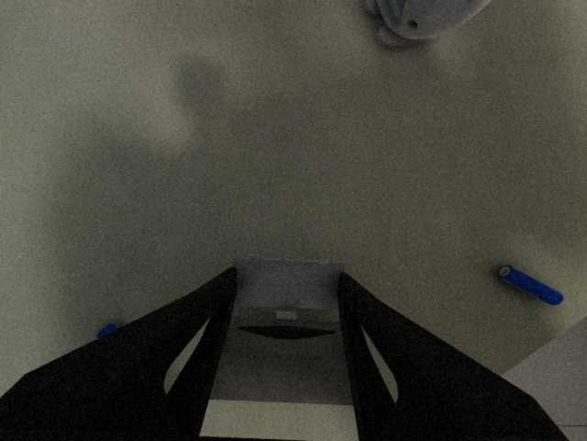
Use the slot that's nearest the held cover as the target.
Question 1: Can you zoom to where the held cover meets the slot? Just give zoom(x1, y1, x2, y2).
zoom(180, 180, 410, 410)
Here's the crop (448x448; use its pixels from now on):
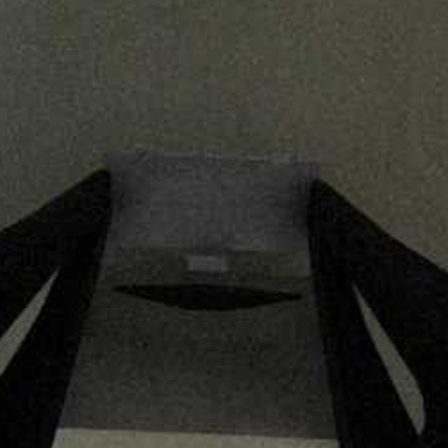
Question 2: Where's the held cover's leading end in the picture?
(207, 264)
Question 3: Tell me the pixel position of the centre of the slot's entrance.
(207, 297)
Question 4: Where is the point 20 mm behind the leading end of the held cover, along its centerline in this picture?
(209, 208)
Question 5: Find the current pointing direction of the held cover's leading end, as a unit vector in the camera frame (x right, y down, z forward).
[-0.04, 0.93, 0.36]
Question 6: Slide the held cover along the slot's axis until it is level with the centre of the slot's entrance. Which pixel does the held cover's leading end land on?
(205, 322)
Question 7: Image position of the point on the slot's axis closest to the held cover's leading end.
(209, 242)
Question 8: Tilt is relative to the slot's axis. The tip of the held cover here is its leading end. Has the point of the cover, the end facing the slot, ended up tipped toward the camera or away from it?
Away from it
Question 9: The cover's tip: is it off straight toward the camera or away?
Away, by 5°.
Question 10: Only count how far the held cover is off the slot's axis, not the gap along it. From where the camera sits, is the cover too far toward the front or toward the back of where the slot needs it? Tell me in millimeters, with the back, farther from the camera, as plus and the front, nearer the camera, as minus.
-10.1 mm
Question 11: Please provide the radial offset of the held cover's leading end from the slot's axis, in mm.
10.1 mm
